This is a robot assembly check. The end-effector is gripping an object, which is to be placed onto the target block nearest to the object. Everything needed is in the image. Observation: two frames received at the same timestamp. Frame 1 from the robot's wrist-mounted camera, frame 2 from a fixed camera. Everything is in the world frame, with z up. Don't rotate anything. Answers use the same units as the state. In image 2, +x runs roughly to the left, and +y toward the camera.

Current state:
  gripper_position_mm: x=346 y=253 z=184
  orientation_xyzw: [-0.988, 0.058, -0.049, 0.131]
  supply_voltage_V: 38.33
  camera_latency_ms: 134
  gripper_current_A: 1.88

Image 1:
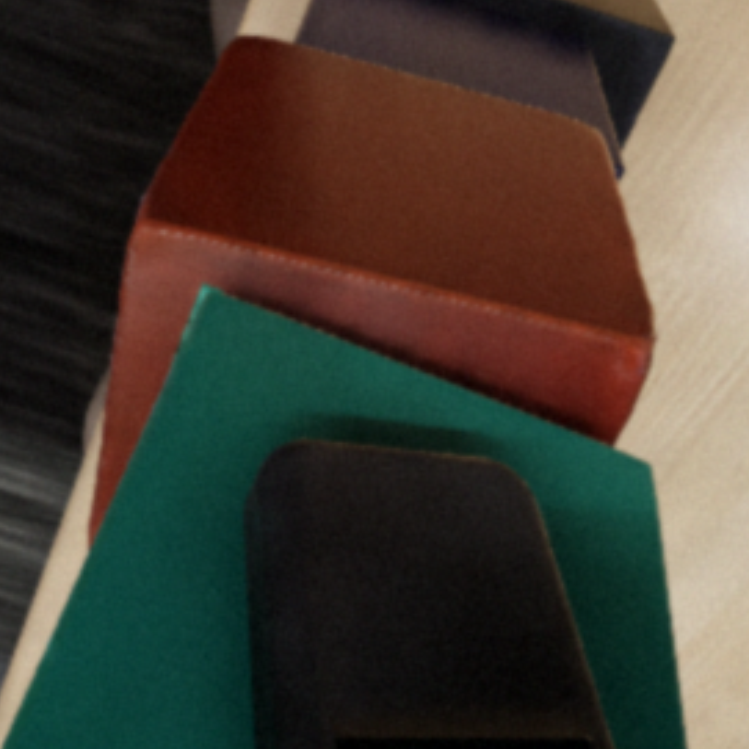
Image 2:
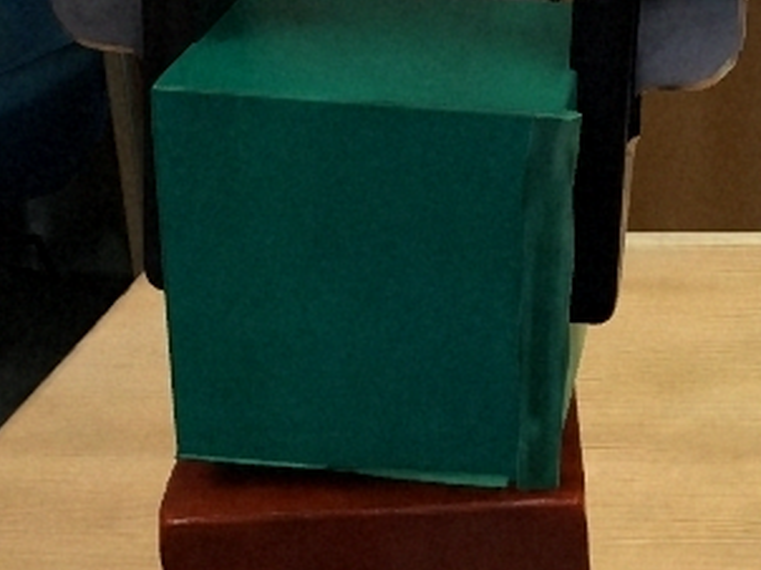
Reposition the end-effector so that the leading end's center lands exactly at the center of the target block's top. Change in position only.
x=2 y=1 z=-3
